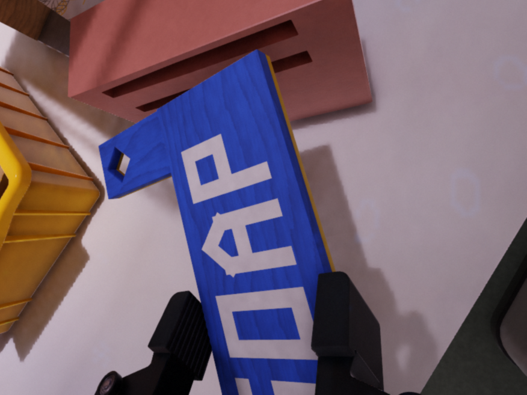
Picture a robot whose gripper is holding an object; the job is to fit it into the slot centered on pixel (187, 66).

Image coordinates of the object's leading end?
x=168, y=108
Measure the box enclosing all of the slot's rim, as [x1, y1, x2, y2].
[101, 20, 297, 97]
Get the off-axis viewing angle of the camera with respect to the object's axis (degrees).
67.9
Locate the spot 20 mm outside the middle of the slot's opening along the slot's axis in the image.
x=189, y=115
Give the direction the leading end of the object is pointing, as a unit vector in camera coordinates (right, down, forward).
[-0.25, -0.95, 0.18]
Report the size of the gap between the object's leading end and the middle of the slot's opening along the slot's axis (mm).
16.9
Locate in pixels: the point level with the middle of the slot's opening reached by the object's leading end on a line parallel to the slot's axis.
x=166, y=66
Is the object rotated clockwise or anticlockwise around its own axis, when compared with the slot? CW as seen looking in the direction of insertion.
Anticlockwise
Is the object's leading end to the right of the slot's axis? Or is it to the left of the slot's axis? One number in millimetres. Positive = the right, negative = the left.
-7.7
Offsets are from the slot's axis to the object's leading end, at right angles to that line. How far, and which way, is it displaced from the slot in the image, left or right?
7.7 mm left
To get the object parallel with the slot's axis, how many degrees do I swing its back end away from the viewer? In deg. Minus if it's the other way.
-0.9
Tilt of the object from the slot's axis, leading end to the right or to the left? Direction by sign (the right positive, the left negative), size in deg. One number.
-10.4
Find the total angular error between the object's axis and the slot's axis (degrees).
10.4
